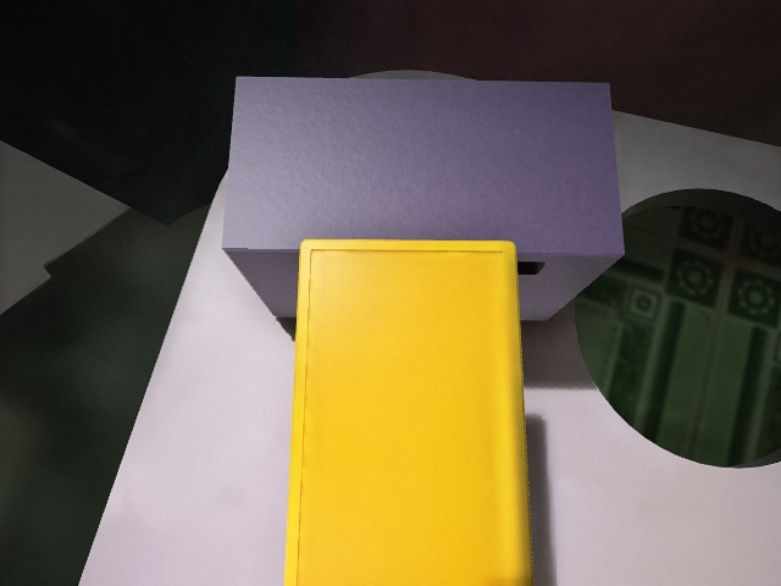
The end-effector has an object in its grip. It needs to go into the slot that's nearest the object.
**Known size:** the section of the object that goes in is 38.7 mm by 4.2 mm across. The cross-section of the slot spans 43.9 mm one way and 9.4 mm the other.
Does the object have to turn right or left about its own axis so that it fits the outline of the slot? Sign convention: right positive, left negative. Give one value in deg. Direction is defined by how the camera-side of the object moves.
3
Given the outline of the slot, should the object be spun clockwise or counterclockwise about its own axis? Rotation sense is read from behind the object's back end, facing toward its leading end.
clockwise
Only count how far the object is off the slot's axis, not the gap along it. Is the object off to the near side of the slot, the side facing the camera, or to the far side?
near
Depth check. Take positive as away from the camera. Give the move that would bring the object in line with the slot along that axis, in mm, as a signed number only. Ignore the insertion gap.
+22.4
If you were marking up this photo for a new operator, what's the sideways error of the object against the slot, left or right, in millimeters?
Left, 6.4 mm
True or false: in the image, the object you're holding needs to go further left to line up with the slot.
False
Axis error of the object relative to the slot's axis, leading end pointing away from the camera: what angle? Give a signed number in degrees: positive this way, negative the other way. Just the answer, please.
-1
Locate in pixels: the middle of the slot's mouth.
(440, 267)
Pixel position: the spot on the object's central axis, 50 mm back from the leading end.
(406, 537)
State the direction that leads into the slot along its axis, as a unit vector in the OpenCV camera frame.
[0.01, -0.97, 0.26]
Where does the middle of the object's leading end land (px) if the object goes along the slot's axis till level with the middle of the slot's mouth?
(407, 230)
